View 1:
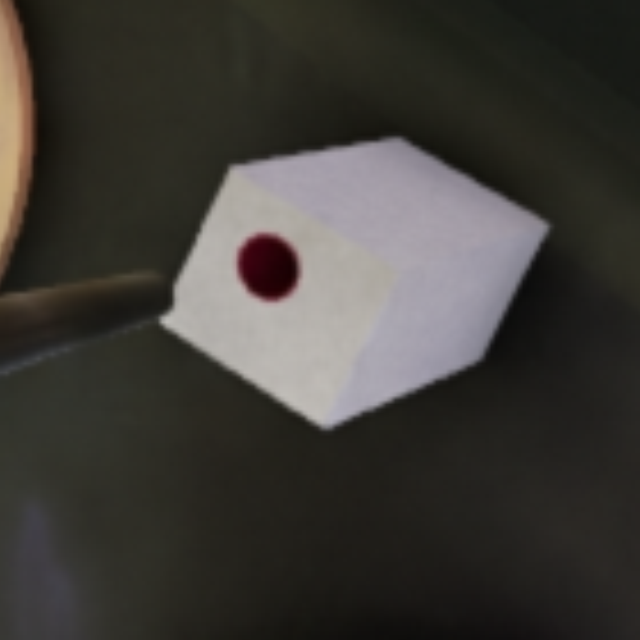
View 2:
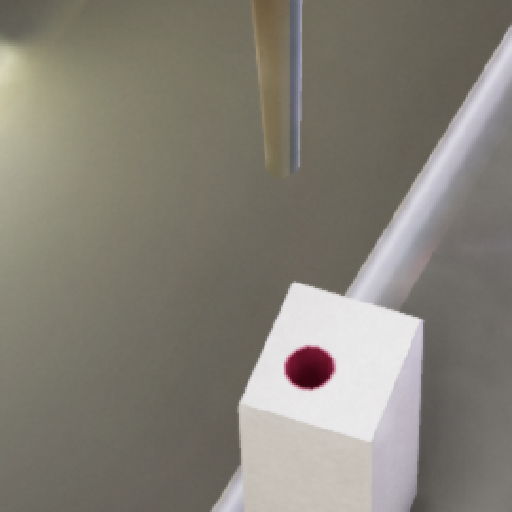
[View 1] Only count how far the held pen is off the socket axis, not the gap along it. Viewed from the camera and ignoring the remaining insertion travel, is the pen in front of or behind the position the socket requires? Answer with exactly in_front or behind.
in_front

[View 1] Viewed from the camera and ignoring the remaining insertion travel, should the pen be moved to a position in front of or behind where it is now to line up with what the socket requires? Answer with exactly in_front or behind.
behind
